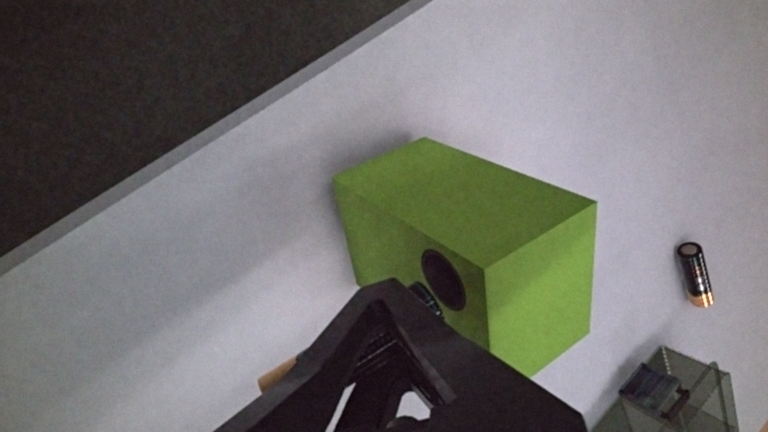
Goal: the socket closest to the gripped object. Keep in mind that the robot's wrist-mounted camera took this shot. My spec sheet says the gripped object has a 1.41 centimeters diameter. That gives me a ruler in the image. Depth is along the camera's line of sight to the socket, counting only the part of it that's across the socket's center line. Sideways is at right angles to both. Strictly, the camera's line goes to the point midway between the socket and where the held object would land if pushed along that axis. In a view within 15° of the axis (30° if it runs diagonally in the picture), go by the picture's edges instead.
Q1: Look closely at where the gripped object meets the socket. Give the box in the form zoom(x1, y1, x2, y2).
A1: zoom(360, 200, 500, 340)
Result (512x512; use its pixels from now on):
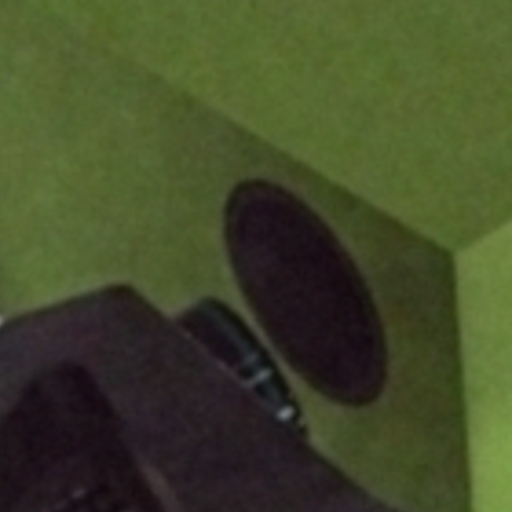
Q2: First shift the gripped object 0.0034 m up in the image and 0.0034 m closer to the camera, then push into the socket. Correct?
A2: No. Swing the gripped object's back end 11° closer to the camera, pivoting on its leading end. Then make that move, and slide it straight in.
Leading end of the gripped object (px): [259, 372]
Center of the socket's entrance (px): [302, 293]
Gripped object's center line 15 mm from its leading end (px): [90, 479]
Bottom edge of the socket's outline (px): [358, 386]
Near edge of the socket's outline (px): [345, 266]
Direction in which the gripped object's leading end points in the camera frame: [0.84, -0.48, 0.24]
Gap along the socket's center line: 0.0047 m
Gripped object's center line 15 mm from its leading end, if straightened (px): [95, 471]
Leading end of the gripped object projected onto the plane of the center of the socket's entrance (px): [308, 343]
